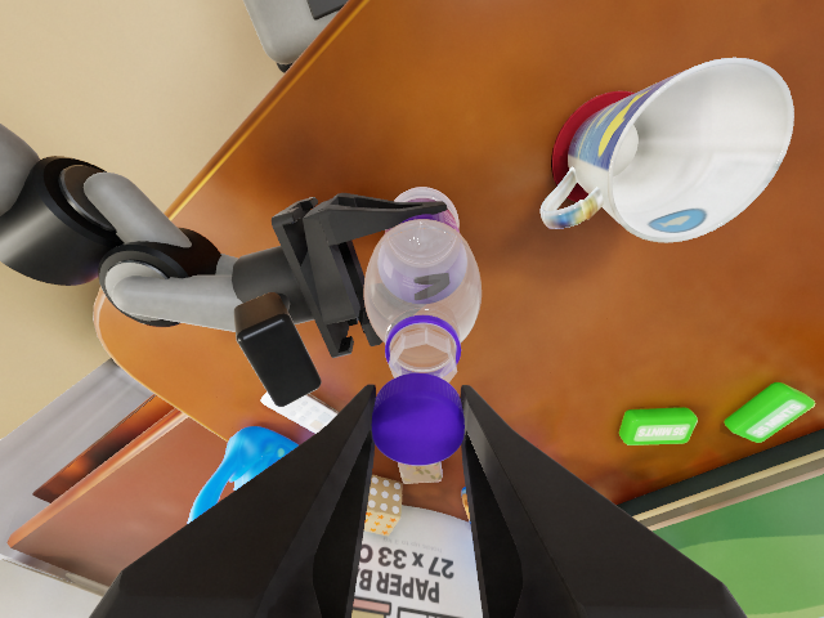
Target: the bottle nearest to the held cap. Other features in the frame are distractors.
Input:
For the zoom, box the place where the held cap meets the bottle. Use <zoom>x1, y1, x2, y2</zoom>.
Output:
<zoom>310, 330, 490, 510</zoom>
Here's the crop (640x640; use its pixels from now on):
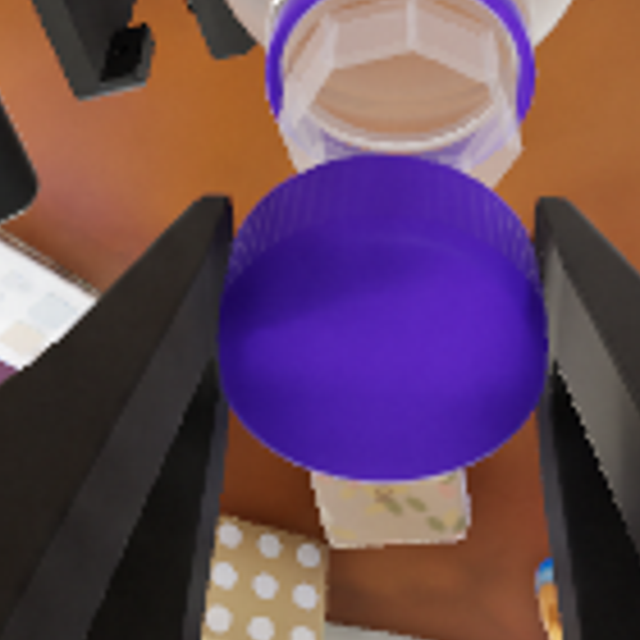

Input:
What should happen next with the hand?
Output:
Swing the held cap's tail end 4° away from the camera, pivoting on its leading end. Shift the held cap 1.7 mm right and 8.0 mm towards the camera. Then guide it straight on.
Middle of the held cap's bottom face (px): [382, 280]
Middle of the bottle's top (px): [400, 140]
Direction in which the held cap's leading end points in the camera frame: [0.02, -0.42, 0.91]
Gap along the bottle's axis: 11.1 mm
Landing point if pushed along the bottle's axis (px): [383, 200]
